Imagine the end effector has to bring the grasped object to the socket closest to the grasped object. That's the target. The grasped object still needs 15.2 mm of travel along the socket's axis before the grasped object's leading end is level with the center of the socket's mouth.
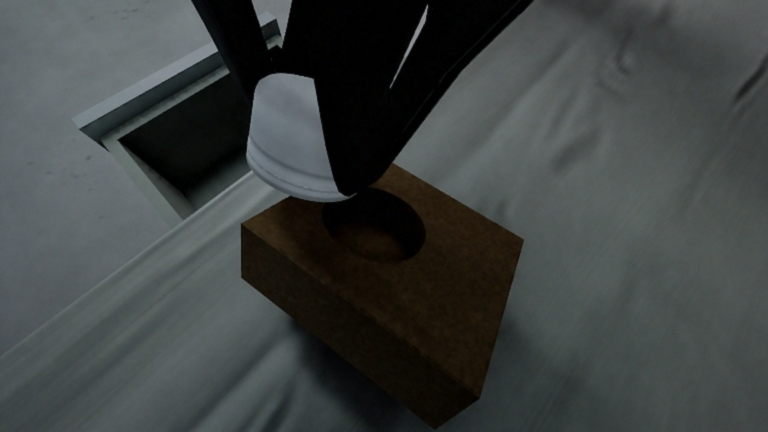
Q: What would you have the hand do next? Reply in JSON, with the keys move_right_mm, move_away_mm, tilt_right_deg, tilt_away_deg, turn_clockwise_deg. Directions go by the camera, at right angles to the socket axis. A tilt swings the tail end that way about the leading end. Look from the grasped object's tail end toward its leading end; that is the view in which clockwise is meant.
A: {"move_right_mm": 24.5, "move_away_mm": 3.1, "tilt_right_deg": -5, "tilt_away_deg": -6, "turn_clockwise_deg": 0}
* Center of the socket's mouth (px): (375, 219)
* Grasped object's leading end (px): (307, 167)
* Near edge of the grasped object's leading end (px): (292, 196)
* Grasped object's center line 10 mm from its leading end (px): (316, 135)
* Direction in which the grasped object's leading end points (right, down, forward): [-0.37, 0.75, 0.54]
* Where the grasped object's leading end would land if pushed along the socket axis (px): (301, 206)
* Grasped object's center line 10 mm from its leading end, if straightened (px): (312, 136)
